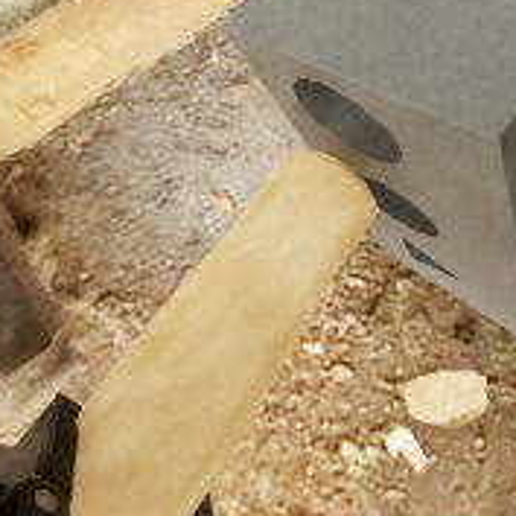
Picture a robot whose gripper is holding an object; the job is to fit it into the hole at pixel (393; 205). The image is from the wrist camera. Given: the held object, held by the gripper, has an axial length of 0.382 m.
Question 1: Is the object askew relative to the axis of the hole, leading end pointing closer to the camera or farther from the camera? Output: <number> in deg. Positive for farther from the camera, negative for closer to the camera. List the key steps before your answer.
If it were straight, the object would be seen about 79° from end-on
It's seen about 67° from end-on
Its tail end leans 79 - 67 = 12° closer to the camera, so its leading end points farther from the camera
=> 12
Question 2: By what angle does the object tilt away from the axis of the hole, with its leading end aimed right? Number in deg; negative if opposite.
-3
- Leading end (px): (333, 180)
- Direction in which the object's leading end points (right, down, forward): [0.58, -0.75, 0.32]
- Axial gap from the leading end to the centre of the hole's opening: 9.6 mm
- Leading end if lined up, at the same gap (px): (376, 228)
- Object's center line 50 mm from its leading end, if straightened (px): (229, 317)
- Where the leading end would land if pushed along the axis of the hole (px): (352, 155)
